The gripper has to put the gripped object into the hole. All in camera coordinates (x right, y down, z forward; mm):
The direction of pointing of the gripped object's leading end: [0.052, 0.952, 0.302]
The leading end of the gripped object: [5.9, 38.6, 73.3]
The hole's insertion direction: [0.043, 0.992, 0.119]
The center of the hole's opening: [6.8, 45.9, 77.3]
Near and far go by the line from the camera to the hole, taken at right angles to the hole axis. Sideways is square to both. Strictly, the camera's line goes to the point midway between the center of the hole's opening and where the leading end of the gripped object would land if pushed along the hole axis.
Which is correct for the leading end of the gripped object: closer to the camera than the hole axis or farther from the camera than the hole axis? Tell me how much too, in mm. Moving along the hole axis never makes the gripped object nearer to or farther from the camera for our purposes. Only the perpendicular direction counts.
3.2 mm closer
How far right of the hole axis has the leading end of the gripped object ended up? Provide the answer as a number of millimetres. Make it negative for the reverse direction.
-0.3
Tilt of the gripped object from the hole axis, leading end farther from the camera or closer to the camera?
Farther
